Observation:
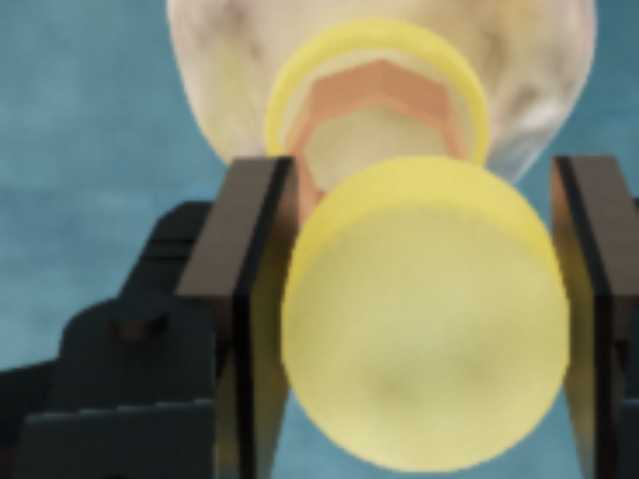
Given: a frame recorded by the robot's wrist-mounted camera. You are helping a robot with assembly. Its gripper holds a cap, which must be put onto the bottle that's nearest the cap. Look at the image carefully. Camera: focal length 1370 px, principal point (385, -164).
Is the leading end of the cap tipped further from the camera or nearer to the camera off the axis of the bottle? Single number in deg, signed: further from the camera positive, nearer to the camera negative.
8.5
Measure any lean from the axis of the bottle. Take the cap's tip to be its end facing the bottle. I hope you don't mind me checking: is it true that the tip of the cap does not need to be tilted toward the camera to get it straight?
No
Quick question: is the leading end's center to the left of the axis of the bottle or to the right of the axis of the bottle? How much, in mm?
right, 6 mm
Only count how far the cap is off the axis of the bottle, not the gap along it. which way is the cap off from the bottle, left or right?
right
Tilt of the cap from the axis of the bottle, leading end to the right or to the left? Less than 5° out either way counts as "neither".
neither
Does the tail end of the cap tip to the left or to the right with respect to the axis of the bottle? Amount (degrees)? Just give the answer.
right, 0.1°
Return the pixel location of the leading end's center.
(423, 279)
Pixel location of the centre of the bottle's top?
(374, 180)
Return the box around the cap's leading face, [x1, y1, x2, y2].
[290, 151, 557, 404]
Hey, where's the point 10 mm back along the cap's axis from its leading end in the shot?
(425, 324)
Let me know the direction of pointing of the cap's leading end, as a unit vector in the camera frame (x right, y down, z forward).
[0.01, -0.13, 0.99]
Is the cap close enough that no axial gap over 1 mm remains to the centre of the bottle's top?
no
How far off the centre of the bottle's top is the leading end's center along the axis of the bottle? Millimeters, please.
22 mm
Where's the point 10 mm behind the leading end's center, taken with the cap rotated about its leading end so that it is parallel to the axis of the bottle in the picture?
(424, 337)
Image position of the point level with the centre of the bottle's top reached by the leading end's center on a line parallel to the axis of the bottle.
(421, 175)
